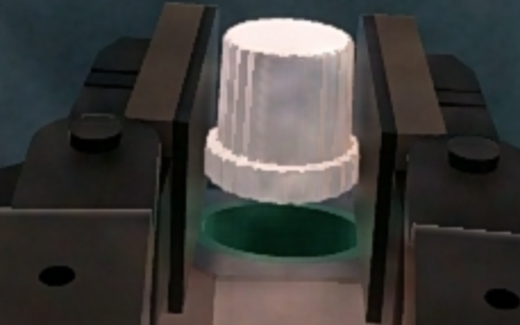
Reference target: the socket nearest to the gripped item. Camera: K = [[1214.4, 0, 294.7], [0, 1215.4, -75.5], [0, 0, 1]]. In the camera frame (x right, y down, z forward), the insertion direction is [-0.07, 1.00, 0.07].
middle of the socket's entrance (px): [282, 229]
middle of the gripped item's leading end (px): [281, 172]
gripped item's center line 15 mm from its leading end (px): [288, 55]
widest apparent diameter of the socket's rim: 162 px
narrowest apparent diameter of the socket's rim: 53 px
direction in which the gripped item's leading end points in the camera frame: [-0.05, 0.98, 0.20]
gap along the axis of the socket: 8.9 mm
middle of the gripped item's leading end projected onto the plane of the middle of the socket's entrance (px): [277, 242]
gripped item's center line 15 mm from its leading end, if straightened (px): [289, 51]
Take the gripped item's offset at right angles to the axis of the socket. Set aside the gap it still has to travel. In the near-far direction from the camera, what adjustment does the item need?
Move it farther from the camera.
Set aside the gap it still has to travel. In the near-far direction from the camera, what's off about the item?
It's too near the camera.
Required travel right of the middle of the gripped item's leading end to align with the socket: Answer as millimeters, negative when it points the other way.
0.6
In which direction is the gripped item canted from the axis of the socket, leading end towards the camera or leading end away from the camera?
away
